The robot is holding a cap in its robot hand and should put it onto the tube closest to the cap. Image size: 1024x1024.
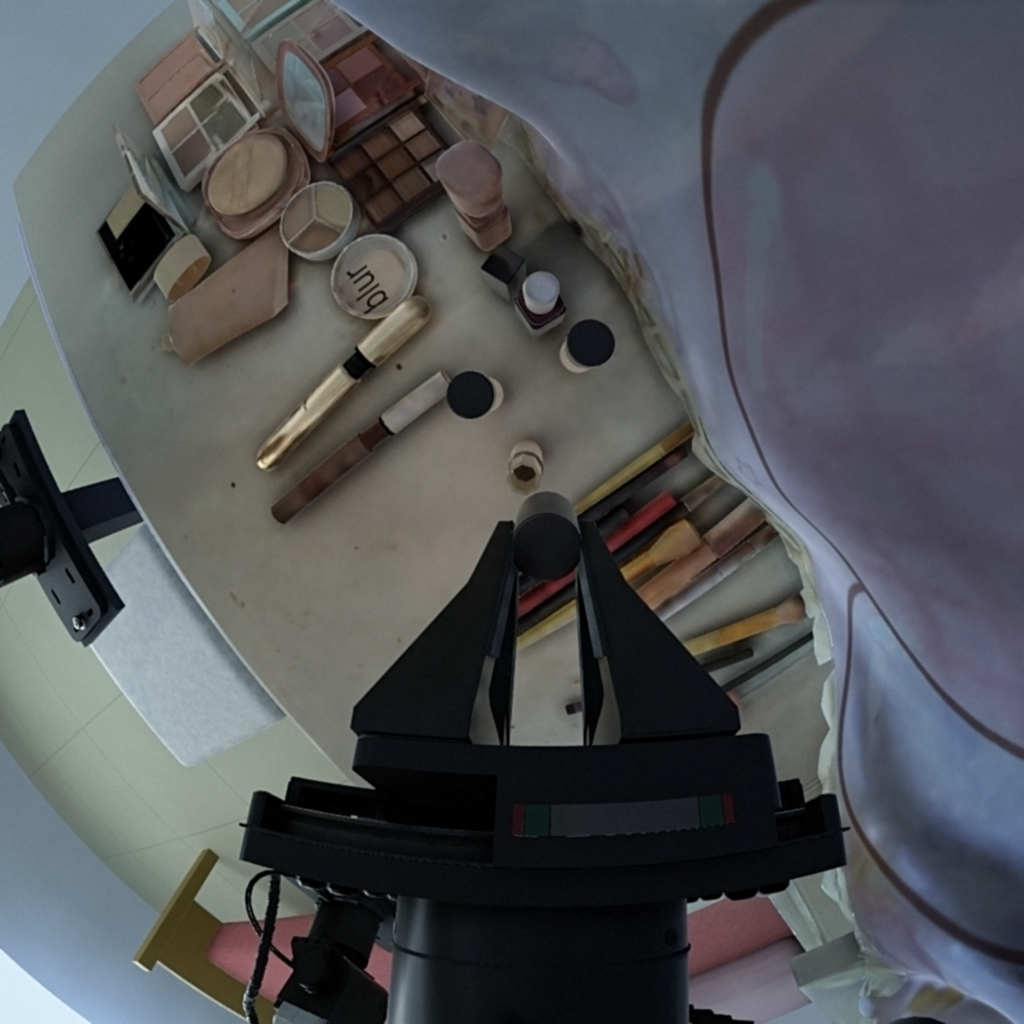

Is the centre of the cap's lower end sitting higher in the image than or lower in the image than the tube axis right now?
lower

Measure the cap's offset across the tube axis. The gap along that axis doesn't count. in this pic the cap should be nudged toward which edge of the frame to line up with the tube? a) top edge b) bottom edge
a

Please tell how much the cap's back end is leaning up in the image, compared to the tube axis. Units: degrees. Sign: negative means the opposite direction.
-0.3

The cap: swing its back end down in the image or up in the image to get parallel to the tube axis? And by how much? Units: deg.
up, 0.3°

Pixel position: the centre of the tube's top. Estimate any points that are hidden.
[523, 478]

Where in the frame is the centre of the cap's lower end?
[546, 520]

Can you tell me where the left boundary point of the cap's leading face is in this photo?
[516, 519]

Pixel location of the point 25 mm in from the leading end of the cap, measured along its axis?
[546, 544]

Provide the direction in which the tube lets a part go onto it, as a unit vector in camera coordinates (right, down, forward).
[0.05, -0.23, 0.97]

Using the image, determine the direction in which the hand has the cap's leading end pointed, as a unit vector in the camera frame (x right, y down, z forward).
[0.07, -0.24, 0.97]

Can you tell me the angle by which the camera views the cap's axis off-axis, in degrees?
14.6°

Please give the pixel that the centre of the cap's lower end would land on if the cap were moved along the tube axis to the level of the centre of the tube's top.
[543, 490]
